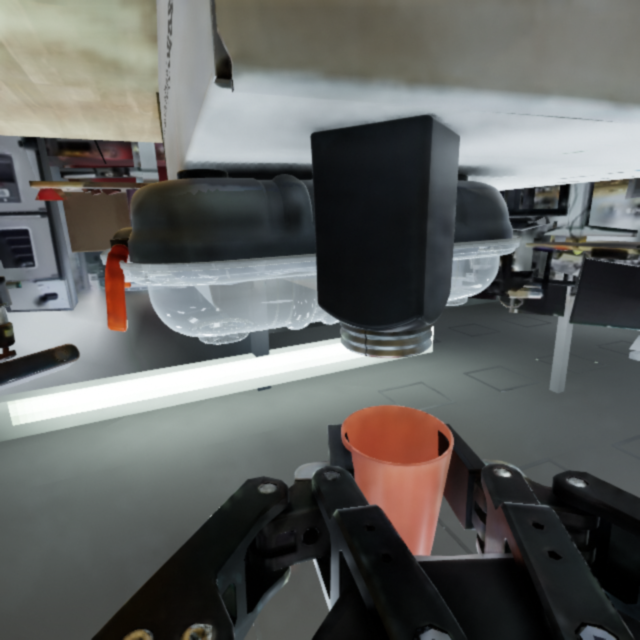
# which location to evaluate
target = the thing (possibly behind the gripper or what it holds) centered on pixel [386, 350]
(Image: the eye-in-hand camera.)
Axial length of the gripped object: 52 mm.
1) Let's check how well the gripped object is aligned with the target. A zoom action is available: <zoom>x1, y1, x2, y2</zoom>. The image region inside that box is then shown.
<zoom>300, 290, 600, 590</zoom>
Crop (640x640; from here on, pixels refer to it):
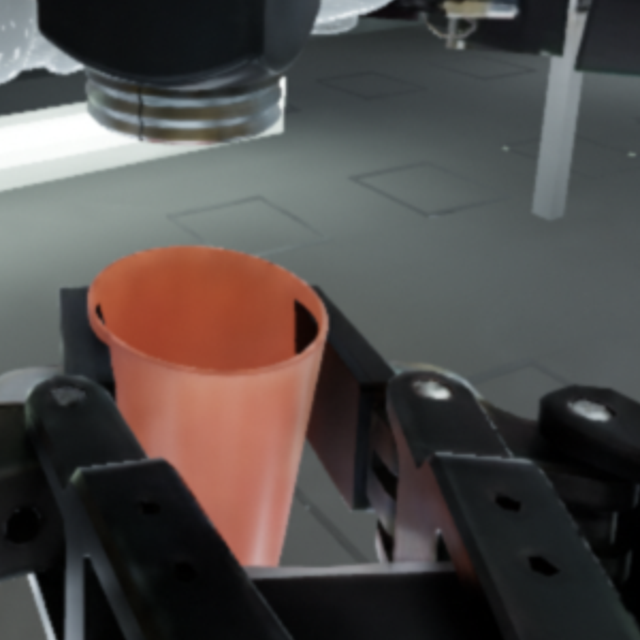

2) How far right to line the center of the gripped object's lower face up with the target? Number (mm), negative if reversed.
-4.1

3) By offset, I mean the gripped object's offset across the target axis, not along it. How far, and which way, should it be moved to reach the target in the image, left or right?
4.1 mm left

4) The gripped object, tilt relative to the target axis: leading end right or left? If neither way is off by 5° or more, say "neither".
neither

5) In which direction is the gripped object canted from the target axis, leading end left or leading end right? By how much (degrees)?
right, 1°
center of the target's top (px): (183, 128)
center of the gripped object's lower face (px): (205, 298)
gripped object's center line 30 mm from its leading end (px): (199, 447)
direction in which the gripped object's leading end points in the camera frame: [-0.01, -0.97, -0.25]
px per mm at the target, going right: 6.3
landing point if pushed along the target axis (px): (209, 126)
